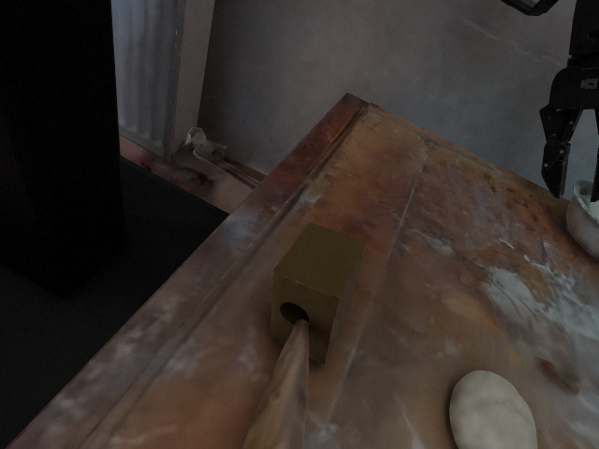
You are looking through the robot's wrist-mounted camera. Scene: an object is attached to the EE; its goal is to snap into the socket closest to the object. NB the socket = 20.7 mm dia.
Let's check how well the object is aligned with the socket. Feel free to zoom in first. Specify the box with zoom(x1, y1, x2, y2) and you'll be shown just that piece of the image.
zoom(210, 290, 340, 420)
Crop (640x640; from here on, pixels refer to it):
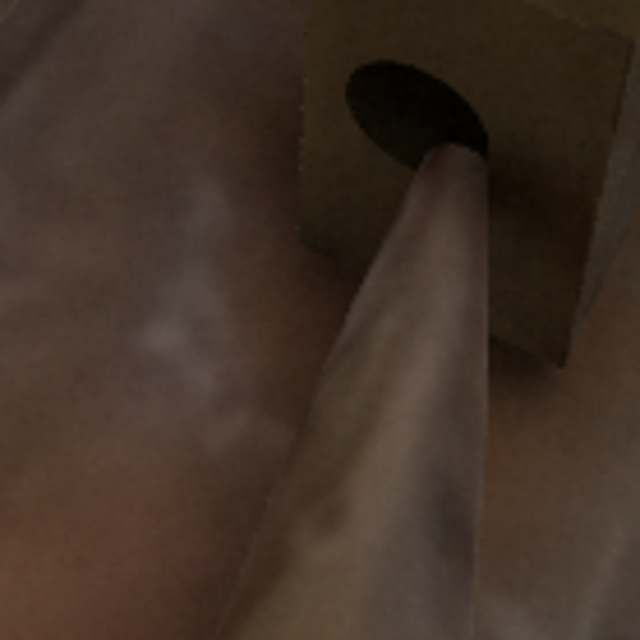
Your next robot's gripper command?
Swing the object's rear end 12° left and 12° farther from the camera, pivoting on its leading end. Move the object 0.70 cm left and 0.15 cm closer to the camera. Then push it straight in.
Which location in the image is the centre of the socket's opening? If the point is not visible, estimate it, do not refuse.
(416, 120)
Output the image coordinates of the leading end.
(458, 157)
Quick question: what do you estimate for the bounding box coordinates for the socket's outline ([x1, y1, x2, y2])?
[345, 61, 489, 178]
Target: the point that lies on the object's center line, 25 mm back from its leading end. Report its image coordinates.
(422, 310)
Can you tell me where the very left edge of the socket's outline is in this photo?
(348, 78)
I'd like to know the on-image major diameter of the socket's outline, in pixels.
160
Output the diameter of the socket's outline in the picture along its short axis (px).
91
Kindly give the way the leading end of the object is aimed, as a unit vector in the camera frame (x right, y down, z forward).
[0.18, -0.50, 0.85]
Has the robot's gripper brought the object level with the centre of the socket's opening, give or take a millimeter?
Yes
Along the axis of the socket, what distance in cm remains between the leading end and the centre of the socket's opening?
0.04 cm
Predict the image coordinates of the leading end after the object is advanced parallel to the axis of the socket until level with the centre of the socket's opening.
(459, 155)
